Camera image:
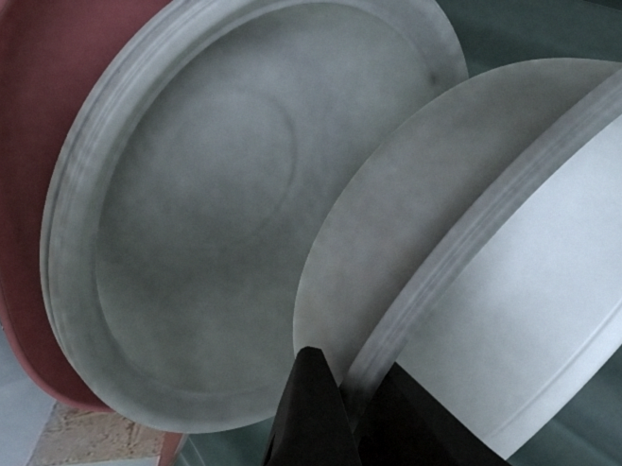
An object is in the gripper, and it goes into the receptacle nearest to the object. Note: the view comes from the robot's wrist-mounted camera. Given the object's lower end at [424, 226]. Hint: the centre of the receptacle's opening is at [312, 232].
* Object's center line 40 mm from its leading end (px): [546, 325]
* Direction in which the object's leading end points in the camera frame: [-0.61, -0.59, 0.52]
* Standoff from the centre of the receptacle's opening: 25.1 mm
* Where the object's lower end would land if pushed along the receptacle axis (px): [358, 188]
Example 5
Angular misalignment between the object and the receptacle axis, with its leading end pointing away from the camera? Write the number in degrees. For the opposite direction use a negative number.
-3
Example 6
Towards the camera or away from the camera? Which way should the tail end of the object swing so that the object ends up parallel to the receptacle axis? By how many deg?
Towards, 3 degrees
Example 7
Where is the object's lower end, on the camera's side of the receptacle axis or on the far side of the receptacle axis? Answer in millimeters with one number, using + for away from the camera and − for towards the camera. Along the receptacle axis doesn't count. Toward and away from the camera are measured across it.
7.2
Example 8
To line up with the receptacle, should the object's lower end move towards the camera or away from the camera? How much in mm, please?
Towards, 7.2 mm
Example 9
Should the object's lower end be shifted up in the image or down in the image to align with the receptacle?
Down
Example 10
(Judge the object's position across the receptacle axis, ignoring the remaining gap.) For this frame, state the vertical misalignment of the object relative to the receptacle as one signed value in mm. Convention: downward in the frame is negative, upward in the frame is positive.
+17.2 mm
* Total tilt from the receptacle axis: 8 degrees
